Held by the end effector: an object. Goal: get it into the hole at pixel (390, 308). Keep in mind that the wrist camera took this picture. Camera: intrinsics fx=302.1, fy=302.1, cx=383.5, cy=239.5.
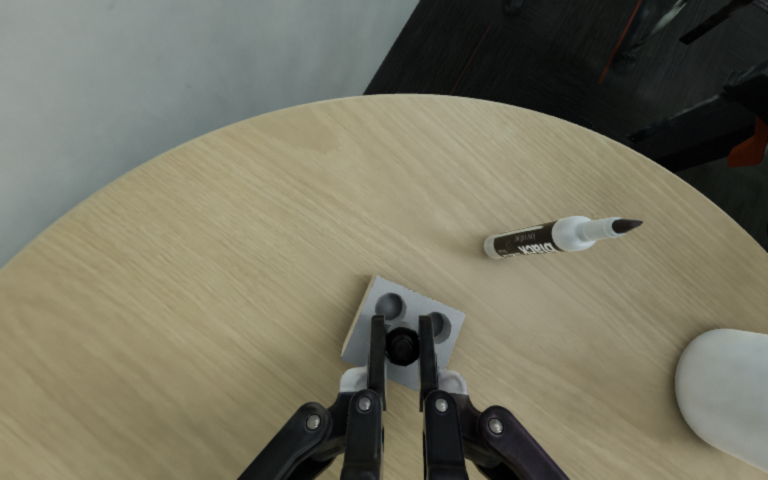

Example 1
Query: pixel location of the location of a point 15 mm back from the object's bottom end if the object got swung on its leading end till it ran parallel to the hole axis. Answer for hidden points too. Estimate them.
(405, 342)
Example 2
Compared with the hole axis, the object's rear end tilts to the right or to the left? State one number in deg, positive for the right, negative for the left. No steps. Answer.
-7
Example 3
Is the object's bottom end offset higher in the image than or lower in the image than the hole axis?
Lower
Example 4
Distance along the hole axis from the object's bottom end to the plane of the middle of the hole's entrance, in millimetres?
Hard to tell from nearly end-on: probably 0 to 19 mm. A side view would settle it.
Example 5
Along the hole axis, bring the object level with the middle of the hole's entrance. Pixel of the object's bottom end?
(398, 330)
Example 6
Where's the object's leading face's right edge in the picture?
(416, 336)
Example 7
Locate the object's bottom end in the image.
(401, 336)
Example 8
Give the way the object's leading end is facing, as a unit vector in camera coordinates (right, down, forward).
[0.04, 0.09, 0.99]
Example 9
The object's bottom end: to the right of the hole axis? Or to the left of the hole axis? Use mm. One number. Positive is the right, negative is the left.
4.4
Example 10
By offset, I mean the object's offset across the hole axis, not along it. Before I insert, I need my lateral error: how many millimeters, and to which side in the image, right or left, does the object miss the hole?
4.4 mm, right
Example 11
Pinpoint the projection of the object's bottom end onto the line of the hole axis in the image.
(393, 312)
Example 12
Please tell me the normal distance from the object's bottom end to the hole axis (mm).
13.7
